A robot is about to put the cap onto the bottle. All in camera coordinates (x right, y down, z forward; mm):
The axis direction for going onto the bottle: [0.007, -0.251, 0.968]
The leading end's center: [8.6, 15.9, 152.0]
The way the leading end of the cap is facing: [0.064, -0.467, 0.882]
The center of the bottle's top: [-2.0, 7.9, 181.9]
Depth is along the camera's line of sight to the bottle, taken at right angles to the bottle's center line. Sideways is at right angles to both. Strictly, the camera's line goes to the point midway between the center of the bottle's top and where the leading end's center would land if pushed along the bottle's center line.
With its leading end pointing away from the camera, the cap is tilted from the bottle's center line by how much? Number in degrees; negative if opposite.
-13

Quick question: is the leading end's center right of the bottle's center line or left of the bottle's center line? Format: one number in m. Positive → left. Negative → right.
-0.0108

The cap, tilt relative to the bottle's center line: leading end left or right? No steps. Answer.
right

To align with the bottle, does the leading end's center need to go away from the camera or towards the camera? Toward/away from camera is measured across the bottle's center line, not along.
towards
